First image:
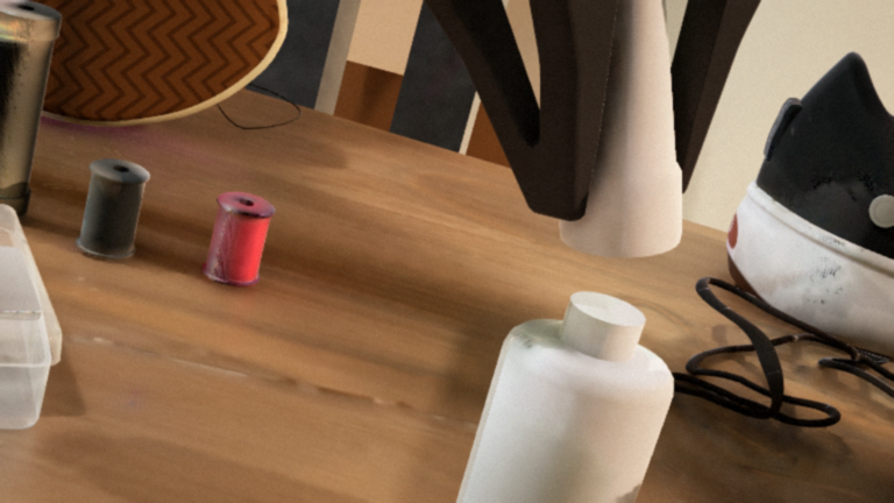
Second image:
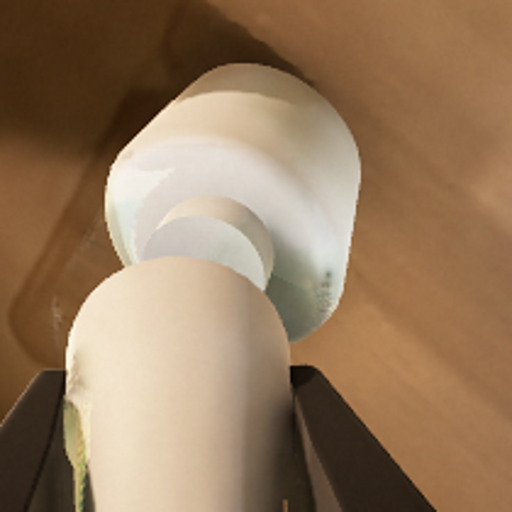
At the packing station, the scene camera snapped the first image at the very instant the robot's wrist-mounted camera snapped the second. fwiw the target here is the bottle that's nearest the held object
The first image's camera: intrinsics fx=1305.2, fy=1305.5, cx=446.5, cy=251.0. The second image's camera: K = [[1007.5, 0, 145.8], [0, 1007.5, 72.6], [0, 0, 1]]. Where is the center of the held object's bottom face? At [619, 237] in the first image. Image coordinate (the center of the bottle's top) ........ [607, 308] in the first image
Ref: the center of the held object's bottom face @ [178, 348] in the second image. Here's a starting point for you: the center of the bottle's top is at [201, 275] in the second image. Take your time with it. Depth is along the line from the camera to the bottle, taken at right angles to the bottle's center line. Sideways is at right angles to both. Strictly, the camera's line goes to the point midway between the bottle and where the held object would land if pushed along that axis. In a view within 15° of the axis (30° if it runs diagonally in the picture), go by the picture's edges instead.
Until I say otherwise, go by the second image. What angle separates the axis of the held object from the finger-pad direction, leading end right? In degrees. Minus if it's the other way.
1
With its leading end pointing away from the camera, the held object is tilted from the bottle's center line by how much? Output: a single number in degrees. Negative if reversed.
-2
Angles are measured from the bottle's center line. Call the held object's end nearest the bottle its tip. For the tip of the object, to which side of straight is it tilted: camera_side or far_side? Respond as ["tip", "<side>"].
["tip", "camera_side"]
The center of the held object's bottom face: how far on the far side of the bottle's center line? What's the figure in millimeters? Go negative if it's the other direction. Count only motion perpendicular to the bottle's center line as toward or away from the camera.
2.2
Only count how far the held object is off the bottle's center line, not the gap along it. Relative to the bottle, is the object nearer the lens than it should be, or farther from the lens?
Farther
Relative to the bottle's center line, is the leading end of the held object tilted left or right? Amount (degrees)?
left, 15°
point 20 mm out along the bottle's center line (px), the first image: [638, 216]
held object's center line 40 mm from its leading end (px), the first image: [628, 36]
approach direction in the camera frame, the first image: [-0.26, 0.91, 0.33]
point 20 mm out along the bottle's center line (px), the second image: [162, 348]
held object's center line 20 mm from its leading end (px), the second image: [177, 476]
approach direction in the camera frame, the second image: [0.26, -0.20, 0.94]
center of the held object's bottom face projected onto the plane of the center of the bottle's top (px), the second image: [204, 295]
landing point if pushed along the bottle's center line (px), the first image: [598, 302]
